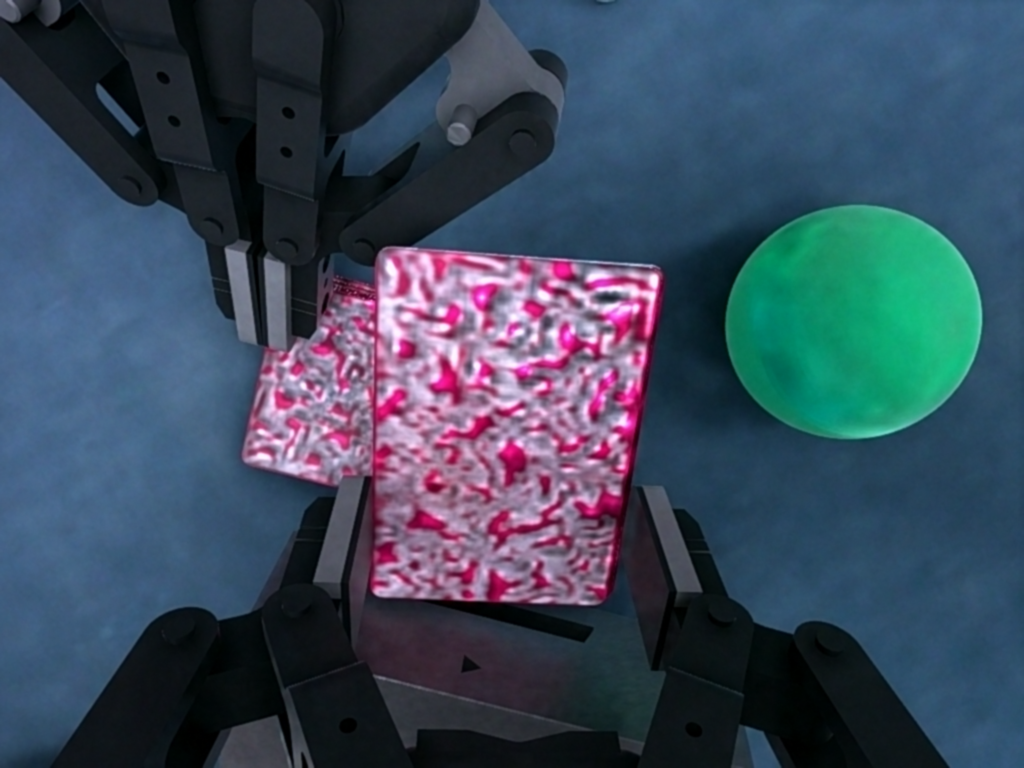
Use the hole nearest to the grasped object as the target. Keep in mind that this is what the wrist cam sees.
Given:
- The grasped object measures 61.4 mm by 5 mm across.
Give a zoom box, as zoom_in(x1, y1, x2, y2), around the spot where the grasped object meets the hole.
zoom_in(250, 178, 840, 768)
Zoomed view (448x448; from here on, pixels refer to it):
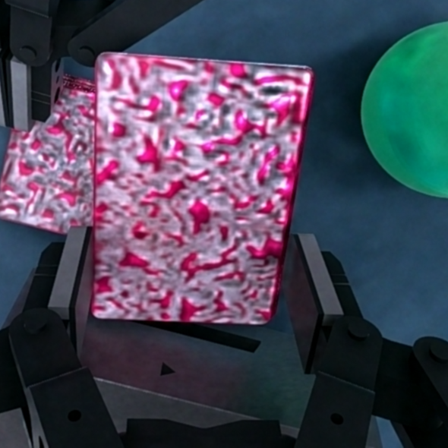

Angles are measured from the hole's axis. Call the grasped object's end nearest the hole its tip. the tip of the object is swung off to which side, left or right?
right

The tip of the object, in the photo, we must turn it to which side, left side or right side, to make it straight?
left

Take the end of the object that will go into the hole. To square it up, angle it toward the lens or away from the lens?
Away from the lens

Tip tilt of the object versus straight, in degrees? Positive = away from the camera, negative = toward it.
-3°

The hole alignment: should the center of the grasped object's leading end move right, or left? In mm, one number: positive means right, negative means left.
-3.3

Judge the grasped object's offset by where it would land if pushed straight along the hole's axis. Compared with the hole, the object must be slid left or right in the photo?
Left

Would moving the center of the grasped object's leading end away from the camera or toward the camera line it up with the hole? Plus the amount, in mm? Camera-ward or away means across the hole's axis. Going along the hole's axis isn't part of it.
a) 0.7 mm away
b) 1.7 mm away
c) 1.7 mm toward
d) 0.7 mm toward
b

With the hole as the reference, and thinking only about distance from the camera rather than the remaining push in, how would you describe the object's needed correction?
Further from the camera

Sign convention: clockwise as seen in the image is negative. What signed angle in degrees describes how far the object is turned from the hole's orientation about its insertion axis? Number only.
6

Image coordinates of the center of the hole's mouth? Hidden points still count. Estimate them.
(173, 325)

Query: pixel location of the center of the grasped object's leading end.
(185, 320)

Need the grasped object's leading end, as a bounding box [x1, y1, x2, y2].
[96, 312, 270, 327]

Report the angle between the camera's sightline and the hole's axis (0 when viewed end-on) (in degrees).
45

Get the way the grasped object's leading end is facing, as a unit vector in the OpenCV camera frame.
[-0.08, 0.91, 0.40]

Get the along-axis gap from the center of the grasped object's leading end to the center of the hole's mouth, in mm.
5.6

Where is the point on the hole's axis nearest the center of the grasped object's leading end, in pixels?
(177, 313)

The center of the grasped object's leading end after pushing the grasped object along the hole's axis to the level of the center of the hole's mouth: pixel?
(181, 332)
